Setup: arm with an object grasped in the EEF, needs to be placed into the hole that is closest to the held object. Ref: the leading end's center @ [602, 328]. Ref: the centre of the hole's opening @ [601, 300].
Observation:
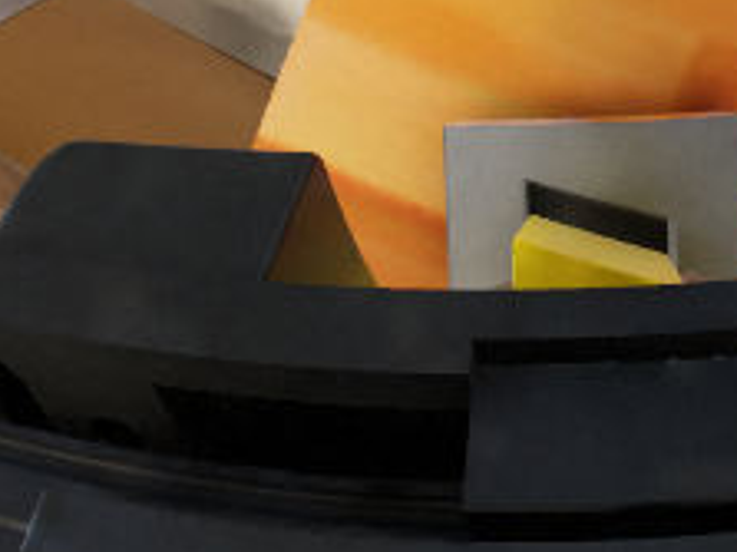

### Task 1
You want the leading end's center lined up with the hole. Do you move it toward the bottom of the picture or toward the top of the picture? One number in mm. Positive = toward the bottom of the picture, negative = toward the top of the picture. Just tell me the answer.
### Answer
-5
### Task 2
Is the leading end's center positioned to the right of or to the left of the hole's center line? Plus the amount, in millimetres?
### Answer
0 mm
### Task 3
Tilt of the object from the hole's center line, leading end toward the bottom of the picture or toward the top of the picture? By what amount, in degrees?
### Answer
down, 2.9 degrees
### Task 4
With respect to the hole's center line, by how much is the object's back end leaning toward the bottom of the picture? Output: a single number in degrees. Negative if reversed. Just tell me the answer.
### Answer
-2.9
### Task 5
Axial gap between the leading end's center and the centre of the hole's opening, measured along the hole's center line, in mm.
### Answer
Can't tell exactly from nearly end-on: about 0 to 13 mm. A look from the side would settle it.
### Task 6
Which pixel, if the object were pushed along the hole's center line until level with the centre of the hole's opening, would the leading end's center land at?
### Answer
[601, 325]
